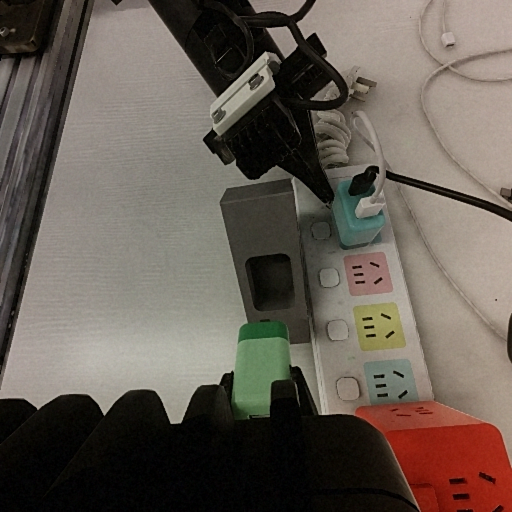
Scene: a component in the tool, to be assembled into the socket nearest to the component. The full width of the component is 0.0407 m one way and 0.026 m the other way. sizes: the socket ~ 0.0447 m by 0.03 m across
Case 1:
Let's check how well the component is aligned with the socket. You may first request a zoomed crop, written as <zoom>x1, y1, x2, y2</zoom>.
<zoom>120, 230, 370, 480</zoom>
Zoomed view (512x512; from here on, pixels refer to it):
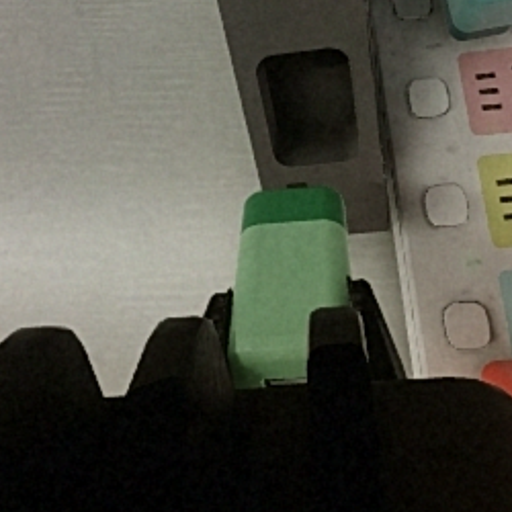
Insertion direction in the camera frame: [0.04, -0.47, 0.88]
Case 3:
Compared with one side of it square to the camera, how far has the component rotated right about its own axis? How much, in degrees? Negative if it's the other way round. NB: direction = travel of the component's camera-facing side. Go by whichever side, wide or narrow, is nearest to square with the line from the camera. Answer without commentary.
-6
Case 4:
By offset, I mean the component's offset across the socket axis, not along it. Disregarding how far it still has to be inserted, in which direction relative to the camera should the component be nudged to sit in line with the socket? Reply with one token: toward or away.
toward
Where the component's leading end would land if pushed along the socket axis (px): (300, 141)
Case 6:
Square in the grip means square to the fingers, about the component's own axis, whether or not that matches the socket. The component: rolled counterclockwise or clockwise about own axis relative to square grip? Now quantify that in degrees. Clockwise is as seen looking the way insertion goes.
0 degrees
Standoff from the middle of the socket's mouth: 29.2 mm
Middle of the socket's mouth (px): (309, 110)
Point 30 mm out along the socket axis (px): (310, 169)
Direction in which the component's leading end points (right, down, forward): [0.03, -0.48, 0.88]
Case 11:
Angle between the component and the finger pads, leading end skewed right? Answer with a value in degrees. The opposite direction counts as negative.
1
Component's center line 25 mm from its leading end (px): (299, 268)
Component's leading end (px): (299, 201)
